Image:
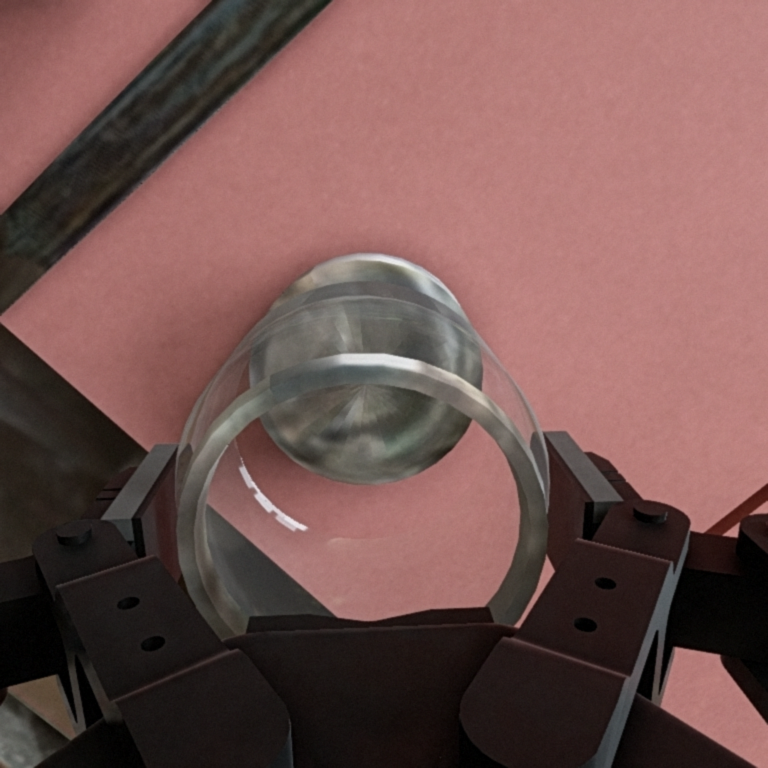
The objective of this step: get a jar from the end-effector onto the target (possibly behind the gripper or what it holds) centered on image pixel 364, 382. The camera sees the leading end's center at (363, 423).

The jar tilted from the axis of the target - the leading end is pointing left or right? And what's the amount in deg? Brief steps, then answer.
Leading end at (363, 423)
50 mm back along its center line: (363, 510)
If it were straight, that would be at (356, 512)
The difference has a component of 6.6 px right
At about 5.17 px/mm, that's 6.6 / 5.17 = 1.3 mm
Its tail end leans asin(1.3 / 50) = 1° that way, so its leading end points left
Answer: left, 1°
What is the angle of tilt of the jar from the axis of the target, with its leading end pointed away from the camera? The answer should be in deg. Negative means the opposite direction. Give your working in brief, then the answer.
If it were straight, the jar would be seen about 20° from end-on
It's seen about 20° from end-on
Its tail end leans 20 - 20 = 0°
Answer: 0
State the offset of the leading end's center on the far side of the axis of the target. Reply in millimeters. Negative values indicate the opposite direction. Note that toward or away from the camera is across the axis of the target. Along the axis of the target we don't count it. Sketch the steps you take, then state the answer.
Leading end at (363, 423), target at (364, 382)
Gap along the axis ≈ 21.0 mm
Pushed straight on, it lands at (365, 399)
Its miss has a component of 16.2 px farther from the camera
Scale that way ≈ 3.27 px/mm
Offset = 16.2 / 3.27 = 5.0 mm
Answer: 5.0
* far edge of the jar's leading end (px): (353, 544)
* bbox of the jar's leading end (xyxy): [228, 289, 498, 543]
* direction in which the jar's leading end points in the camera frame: [-0.03, -0.28, 0.96]
